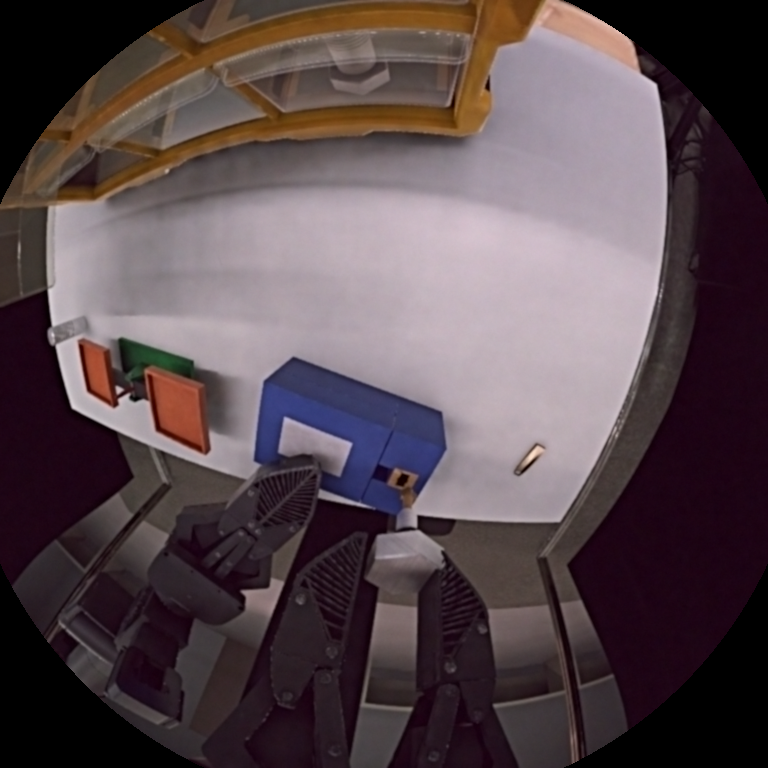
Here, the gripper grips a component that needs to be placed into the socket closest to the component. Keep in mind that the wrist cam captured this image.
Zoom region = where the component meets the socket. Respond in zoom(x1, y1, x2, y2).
zoom(350, 440, 450, 540)
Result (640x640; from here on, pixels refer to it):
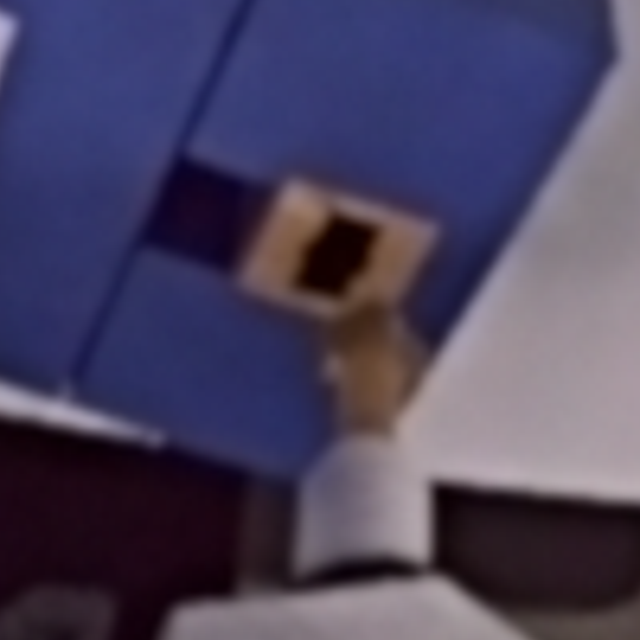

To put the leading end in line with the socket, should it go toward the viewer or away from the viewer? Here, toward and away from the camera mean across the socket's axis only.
Away

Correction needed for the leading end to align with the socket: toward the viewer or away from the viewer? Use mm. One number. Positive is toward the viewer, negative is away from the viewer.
-4

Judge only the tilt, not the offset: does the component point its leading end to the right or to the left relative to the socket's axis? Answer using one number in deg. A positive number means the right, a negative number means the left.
-1.2

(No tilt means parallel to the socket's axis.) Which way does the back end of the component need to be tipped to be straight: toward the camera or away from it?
The back end needs to be tipped away from the camera.

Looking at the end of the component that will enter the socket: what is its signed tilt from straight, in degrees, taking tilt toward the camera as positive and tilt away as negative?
-4.7°
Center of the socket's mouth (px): (336,259)
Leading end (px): (372,307)
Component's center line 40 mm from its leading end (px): (361,579)
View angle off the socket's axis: 42.2 deg
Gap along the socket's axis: 11 mm
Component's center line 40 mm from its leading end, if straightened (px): (350,601)
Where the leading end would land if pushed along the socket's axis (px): (377,237)
